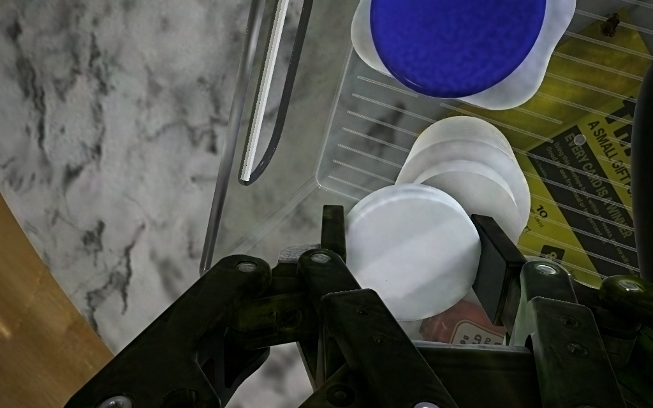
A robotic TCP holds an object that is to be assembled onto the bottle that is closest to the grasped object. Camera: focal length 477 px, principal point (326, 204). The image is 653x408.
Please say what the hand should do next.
Swing the object's back end 15° left and 3° closer to the camera, pivoting on its leading end. Shift the object 16.8 mm right and 6.7 mm closer to the camera. Then push it straight on.
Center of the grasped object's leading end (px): (404, 246)
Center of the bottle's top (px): (457, 227)
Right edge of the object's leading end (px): (471, 249)
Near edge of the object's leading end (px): (414, 182)
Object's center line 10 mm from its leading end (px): (409, 260)
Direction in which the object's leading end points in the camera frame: [0.00, -0.39, 0.92]
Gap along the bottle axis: 8.4 mm
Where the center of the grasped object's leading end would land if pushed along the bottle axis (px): (407, 236)
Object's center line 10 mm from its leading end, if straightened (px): (401, 258)
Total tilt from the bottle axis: 15°
